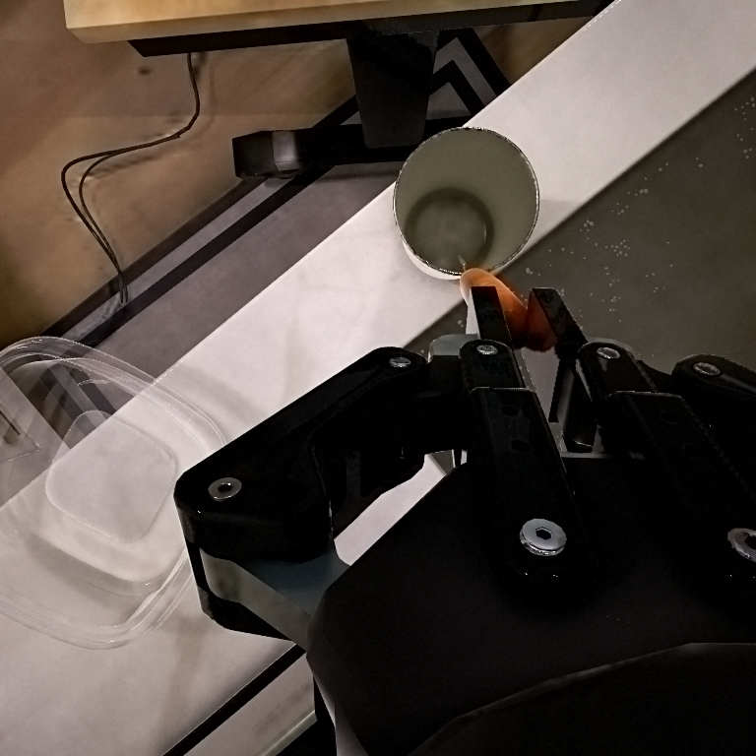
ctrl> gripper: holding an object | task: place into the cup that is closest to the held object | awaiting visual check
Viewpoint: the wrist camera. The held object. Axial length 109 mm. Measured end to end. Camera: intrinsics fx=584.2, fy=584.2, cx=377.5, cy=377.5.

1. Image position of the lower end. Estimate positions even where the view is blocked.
(465, 270)

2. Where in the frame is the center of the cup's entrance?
(466, 201)

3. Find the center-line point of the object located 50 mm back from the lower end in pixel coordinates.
(481, 291)

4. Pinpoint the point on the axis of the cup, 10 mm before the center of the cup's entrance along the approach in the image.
(468, 197)

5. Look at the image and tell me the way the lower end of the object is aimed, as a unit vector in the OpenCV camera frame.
[0.02, -0.33, 0.94]

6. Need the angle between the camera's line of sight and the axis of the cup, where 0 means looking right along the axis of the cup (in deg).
13°

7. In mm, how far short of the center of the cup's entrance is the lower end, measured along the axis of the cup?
Can't tell exactly when looking along the axis: roughly 0 to 28 mm. A side view would help.

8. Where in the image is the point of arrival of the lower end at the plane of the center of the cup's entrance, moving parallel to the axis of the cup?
(464, 270)

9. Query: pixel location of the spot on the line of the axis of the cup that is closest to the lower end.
(466, 200)

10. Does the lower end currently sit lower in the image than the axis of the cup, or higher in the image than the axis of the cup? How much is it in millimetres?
Lower, 30.8 mm

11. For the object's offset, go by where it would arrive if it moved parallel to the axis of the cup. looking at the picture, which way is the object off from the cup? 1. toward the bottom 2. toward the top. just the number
1

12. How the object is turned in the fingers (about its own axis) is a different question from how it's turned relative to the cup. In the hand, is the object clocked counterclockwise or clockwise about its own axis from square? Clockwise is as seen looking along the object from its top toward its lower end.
Counterclockwise

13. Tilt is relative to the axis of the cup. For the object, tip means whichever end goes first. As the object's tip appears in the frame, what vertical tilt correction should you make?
Tip tilted down

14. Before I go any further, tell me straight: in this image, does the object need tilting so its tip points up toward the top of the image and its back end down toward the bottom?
No

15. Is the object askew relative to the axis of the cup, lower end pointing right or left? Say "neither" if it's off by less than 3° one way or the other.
neither

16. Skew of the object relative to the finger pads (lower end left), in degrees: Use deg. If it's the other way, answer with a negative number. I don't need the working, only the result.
1

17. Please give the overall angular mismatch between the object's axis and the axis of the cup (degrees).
14°
